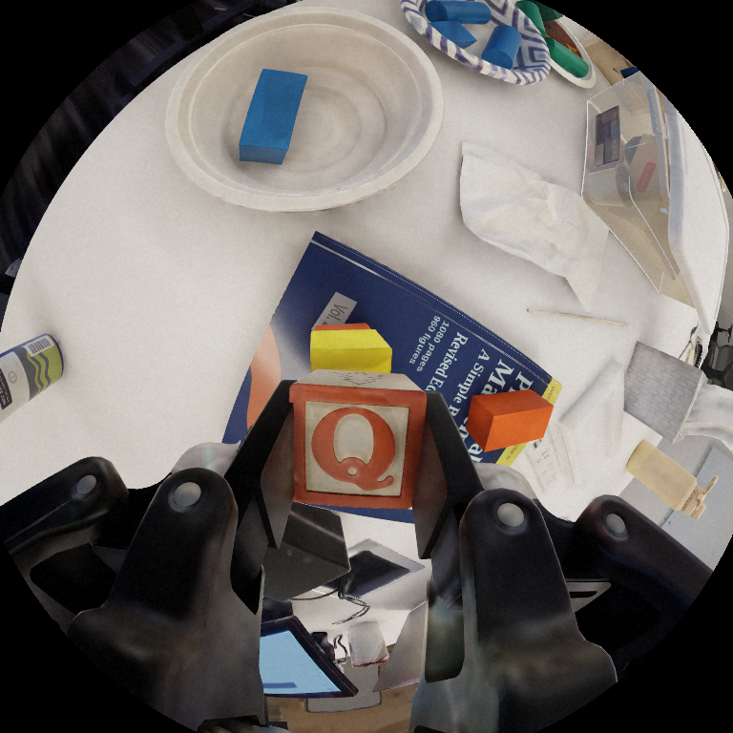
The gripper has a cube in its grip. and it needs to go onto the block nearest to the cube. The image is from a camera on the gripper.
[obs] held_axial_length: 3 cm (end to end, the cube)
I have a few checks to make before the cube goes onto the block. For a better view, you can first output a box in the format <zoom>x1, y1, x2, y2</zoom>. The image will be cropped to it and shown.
<zoom>250, 320, 500, 570</zoom>
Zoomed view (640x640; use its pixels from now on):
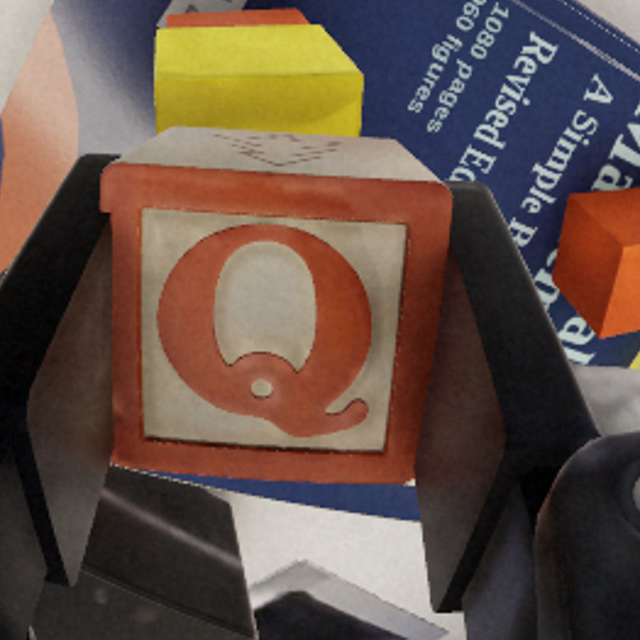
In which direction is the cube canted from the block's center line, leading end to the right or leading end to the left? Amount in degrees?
right, 6°
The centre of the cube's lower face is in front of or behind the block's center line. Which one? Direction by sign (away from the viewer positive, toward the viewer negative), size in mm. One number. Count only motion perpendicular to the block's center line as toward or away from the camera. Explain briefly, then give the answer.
Leading end at (277, 247), block at (260, 176)
Gap along the axis ≈ 15.8 mm
Pushed straight on, it lands at (259, 192)
Its miss has a component of 14.4 px away from the viewer
Scale that way ≈ 6.07 px/mm
Offset = 14.4 / 6.07 = 2.4 mm
So: 2.4
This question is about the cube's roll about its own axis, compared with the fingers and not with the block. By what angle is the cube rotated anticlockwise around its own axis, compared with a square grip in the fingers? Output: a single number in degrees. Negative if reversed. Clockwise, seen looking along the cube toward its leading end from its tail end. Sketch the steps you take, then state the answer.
Across its leading end, its midline runs from (161, 239) to (393, 253)
Square in the fingers, that would run from (161, 237) to (393, 255)
So it's rolled about 1° anticlockwise
So: 1
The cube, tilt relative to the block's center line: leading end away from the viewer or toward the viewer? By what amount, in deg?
away, 18°
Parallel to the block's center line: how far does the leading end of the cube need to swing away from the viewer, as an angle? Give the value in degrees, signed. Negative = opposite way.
-18
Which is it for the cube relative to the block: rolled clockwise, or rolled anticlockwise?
clockwise
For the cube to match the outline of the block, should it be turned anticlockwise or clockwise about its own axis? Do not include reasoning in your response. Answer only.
anticlockwise
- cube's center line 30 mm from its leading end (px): (269, 338)
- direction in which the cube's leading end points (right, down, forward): [-0.01, -0.09, 1.00]
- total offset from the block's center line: 2.5 mm
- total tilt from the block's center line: 19°
